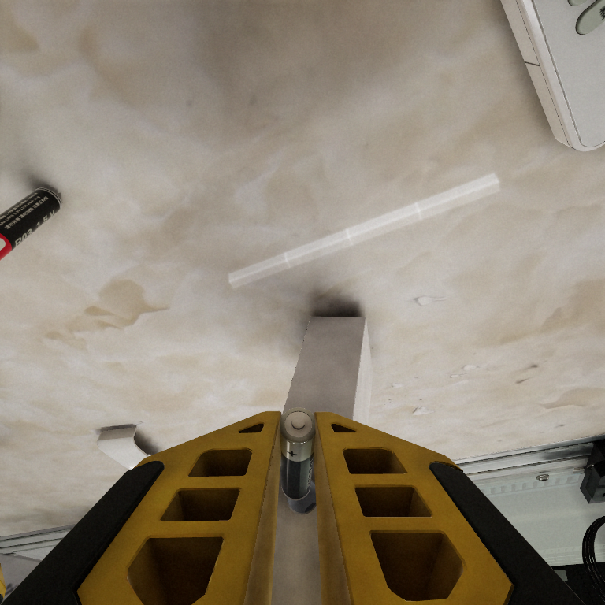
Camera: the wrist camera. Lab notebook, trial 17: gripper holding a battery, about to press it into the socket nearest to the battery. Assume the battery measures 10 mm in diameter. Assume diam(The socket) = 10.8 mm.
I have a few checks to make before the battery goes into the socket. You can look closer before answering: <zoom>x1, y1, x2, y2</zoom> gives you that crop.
<zoom>240, 430, 360, 550</zoom>
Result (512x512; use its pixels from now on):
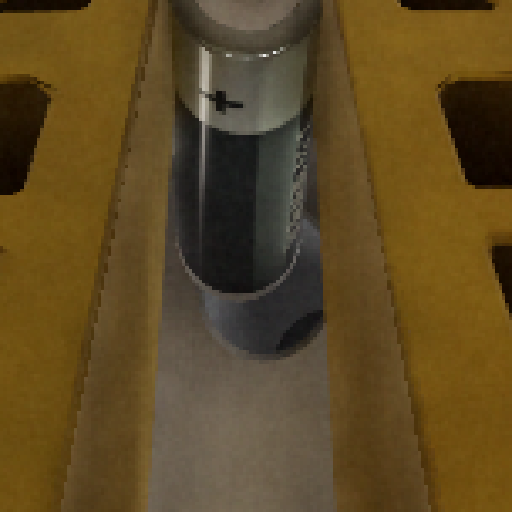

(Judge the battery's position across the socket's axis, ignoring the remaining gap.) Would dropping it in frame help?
Yes

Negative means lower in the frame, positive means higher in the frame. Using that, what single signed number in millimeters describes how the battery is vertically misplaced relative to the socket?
+2.0 mm

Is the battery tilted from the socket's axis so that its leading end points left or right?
Left

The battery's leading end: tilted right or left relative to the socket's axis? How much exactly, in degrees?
14 degrees left

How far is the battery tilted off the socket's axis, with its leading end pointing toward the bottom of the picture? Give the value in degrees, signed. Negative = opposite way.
0

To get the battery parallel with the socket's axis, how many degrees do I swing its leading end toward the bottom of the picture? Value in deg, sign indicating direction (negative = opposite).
0

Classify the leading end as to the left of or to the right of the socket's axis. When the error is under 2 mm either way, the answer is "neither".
neither

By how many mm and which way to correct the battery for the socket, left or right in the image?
1.6 mm right
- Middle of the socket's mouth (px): x=267, y=278
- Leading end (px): x=238, y=237
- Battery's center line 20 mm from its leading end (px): x=242, y=132
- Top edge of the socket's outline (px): x=267, y=207
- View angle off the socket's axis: 21 degrees
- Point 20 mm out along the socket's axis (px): x=208, y=184
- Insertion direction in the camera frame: [0.21, 0.72, 0.66]
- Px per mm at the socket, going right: 12.0
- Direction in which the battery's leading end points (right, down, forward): [-0.03, 0.75, 0.67]
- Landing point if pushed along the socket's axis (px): x=248, y=253
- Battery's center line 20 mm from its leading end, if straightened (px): x=175, y=137
